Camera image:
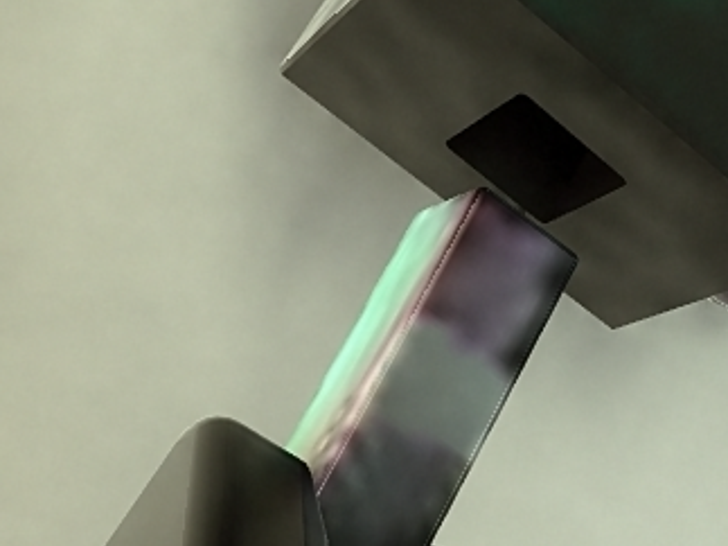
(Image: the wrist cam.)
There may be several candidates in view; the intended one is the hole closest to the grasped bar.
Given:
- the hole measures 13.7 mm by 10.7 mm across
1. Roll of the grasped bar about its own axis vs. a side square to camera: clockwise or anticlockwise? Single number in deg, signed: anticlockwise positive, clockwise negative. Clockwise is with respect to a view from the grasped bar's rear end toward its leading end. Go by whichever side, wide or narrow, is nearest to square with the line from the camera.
-17
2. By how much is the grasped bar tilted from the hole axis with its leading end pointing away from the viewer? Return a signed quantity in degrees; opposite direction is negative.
-6
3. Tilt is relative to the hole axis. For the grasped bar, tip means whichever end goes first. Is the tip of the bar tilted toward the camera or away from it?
toward
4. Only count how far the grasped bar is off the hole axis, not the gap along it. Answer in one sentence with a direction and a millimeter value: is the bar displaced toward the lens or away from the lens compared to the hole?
It is displaced 4 mm toward the lens.
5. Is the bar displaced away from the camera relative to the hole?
No
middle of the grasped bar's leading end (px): (498, 232)
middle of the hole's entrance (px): (533, 162)
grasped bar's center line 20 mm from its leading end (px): (366, 472)
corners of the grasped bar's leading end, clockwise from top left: (415, 210), (483, 181), (586, 256), (511, 277)
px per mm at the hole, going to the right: 13.1
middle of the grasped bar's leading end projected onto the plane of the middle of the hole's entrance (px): (550, 142)
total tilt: 6 degrees
